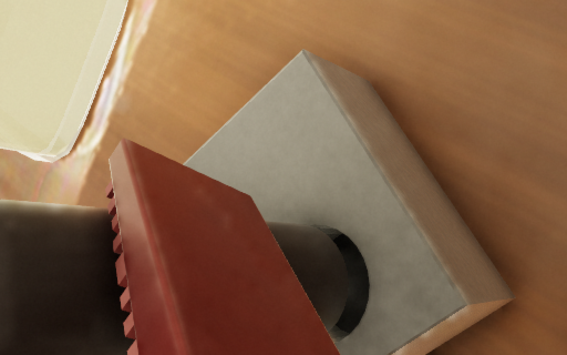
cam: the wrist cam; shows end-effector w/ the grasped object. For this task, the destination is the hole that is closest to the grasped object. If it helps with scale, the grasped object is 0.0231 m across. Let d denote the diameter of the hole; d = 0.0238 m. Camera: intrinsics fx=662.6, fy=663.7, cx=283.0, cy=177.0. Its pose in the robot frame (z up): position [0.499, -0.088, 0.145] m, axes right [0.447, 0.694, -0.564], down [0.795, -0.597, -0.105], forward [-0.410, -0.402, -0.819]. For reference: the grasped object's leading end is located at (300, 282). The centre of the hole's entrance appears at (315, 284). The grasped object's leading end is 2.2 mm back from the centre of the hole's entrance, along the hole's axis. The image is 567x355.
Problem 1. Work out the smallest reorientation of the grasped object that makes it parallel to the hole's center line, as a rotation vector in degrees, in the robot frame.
[1, -1, 0]

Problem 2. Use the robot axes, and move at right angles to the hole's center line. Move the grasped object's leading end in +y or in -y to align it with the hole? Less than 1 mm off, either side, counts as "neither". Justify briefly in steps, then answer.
Move down in the image ≈ 0.6 mm, along [0.87, -0.49, 0.00]
Move away from the camera ≈ -2.2 mm, along [-0.49, -0.87, 0.00]
y: 0.6 × -0.49 + -2.2 × -0.87 = 1.6 mm
Answer: +y

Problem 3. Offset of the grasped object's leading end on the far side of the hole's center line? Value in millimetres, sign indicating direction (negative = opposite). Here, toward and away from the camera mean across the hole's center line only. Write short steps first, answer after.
Leading end at (300, 282), hole at (315, 284)
Gap along the axis ≈ 2.2 mm
Pushed straight in, it lands at (306, 281)
Its miss has a component of 9.2 px away from the camera
Scale that way ≈ 4.22 px/mm
Offset = 9.2 / 4.22 = 2.2 mm
Answer: 2.2

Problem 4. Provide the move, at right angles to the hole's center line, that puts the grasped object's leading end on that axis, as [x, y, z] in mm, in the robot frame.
[1.6, 1.6, 0.0]

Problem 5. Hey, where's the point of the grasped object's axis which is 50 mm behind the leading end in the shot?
(106, 292)

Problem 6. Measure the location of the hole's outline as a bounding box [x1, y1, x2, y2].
[267, 224, 369, 345]

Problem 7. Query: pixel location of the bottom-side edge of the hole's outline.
(319, 345)

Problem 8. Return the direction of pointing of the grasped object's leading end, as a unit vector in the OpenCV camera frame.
[0.55, 0.10, 0.83]
